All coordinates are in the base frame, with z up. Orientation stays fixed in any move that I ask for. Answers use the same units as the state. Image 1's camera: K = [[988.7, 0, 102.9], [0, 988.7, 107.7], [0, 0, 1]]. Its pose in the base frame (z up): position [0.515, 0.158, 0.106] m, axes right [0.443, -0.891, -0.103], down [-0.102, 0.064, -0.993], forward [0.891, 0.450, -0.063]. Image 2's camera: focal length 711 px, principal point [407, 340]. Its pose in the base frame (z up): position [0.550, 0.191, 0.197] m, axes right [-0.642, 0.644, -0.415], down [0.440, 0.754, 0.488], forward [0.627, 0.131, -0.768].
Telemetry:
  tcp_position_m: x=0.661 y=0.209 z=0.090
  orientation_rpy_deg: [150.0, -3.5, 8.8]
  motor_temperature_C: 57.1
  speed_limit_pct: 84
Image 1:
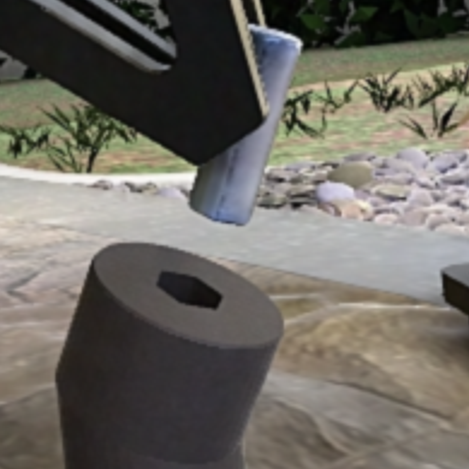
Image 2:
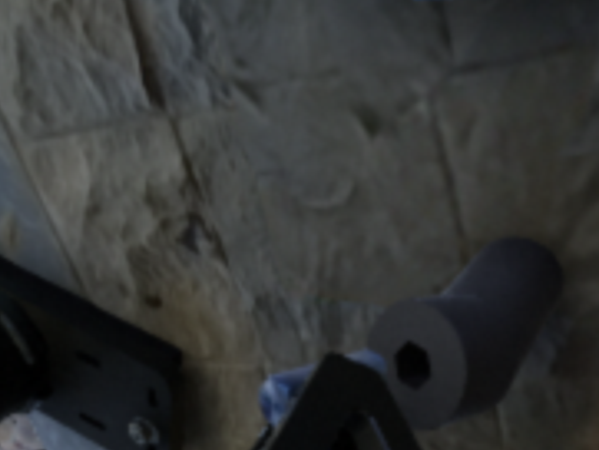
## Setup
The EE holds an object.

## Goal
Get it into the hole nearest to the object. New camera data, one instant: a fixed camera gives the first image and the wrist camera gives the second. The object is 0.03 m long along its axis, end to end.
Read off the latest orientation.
[150.0, -3.5, 8.8]
